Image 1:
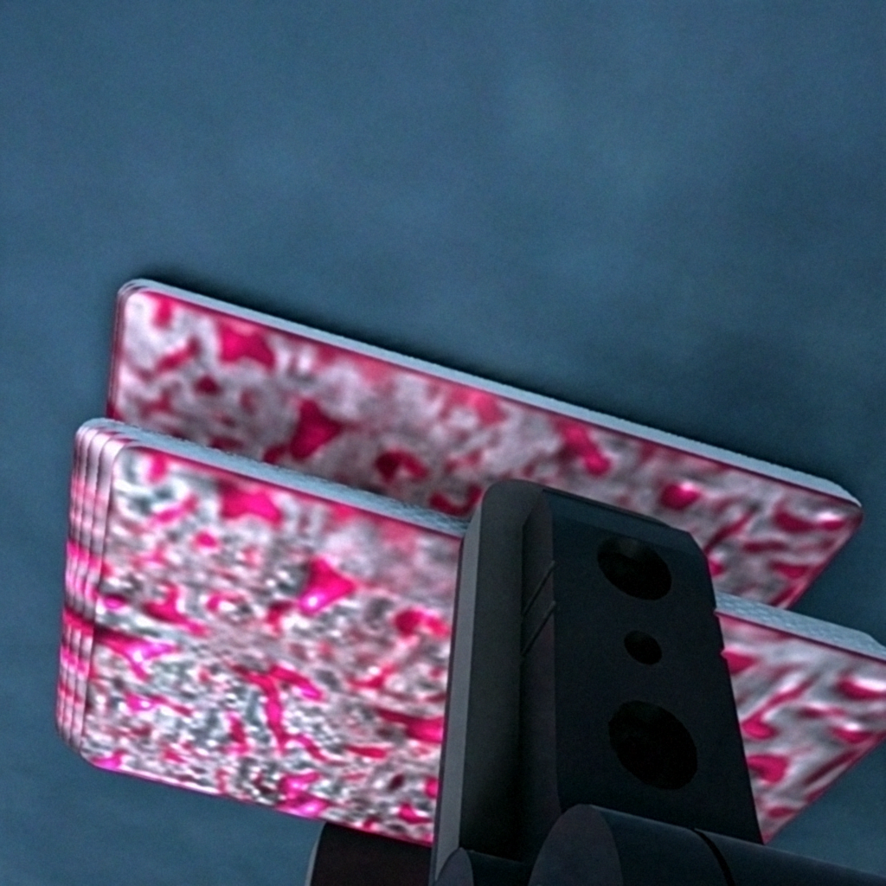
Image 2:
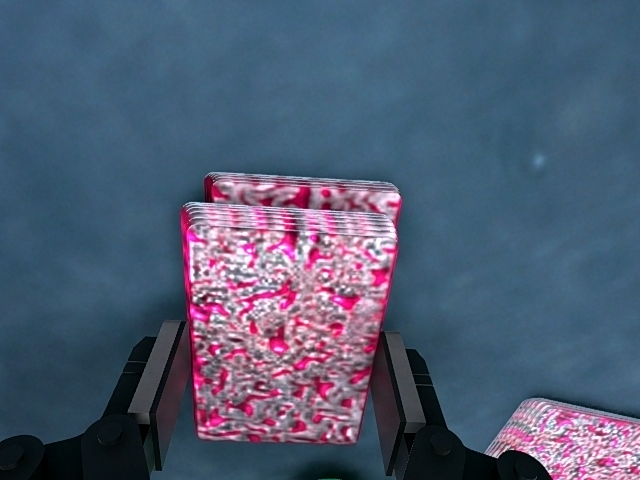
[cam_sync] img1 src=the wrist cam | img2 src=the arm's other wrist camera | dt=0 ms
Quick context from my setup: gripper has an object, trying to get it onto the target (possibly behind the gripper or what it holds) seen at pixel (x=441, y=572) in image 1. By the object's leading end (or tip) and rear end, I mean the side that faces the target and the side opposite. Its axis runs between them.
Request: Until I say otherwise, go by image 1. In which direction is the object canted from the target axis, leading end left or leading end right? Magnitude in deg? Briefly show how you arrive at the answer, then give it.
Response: Leading end at (428, 689)
10 mm back along its center line: (420, 763)
If it were straight, that would be at (420, 763)
The difference has a component of 0.6 px left
At about 8.82 px/mm, that's 0.6 / 8.82 = 0.1 mm
Its rear end leans asin(0.1 / 10) = 1° that way, so its leading end points right
Final answer: 1° right

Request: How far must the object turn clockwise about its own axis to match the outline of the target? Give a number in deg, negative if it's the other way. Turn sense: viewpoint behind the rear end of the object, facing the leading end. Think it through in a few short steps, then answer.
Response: Across its leading end, its midline runs from (67, 596) to (757, 775)
Matched to the target, that would run from (67, 595) to (757, 775)
So it's rolled about 0°
Final answer: 0

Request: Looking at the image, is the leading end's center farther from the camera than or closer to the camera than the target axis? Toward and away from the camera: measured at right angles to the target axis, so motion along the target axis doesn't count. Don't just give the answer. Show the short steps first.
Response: Image 1: leading end at (428, 689), target at (441, 572)
Image 2: leading end at (282, 331), target at (298, 301)
Let g be the gap along the axis, d the offset away from image 1's camera, and s the offset to the right in image 1
s ≈ 0.1 mm
In image 1 it looks 14.3 mm out along the axis: 0.73 g + 0.68 d = 14.3
In image 2 it looks -5.4 mm across the axis (right is positive): -0.99 d + 0.15 s = -5.4
Solving: g = 14.5 mm, d = 5.5 mm
Final answer: Farther

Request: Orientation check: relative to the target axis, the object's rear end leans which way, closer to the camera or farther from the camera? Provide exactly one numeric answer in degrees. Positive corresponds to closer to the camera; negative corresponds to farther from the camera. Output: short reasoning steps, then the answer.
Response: Leading end at (428, 689)
10 mm back along its center line: (420, 763)
If it were straight, that would be at (420, 763)
The difference has a component of 0.1 px farther from the camera
At about 4.89 px/mm, that's 0.1 / 4.89 = 0.0 mm
Its rear end leans asin(0.0 / 10) = 0° that way
Final answer: 0
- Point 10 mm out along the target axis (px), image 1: (434, 632)
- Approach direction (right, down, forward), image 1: [0.08, -0.63, 0.77]
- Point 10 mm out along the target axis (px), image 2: (298, 320)
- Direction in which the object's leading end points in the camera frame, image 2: [-0.04, -0.48, 0.87]
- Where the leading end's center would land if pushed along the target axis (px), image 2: (283, 304)
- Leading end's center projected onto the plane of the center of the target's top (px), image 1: (438, 599)

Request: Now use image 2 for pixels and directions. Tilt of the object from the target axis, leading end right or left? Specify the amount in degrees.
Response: 0°

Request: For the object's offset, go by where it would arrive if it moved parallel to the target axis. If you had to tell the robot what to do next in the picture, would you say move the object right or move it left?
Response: I'd say move it right.
